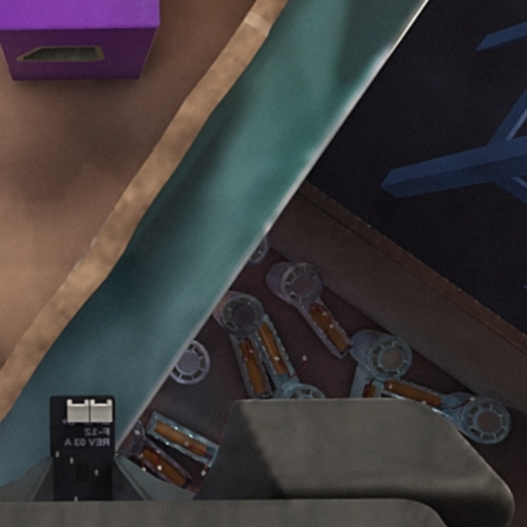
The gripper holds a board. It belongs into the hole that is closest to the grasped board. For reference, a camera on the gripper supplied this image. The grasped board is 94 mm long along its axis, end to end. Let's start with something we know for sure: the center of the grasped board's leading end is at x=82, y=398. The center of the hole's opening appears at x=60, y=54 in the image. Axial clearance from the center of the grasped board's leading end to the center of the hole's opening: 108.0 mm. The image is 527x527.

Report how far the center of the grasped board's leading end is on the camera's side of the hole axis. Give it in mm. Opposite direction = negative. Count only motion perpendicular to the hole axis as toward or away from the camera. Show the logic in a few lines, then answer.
Leading end at x=82, y=398, hole at x=60, y=54
Gap along the axis ≈ 108.0 mm
Pushed straight in, it lands at x=78, y=40
Its miss has a component of 14.1 px toward the camera
Scale that way ≈ 1.35 px/mm
Offset = 14.1 / 1.35 = 10.4 mm
Final answer: 10.4

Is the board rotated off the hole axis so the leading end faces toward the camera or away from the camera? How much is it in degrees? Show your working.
If it were straight, the board would be seen about 106° from end-on
It's seen about 116° from end-on
Its back end leans 116 - 106 = 10° away from the camera, so its leading end points toward the camera
Final answer: toward, 10°
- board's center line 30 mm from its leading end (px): x=82, y=492
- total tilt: 10°
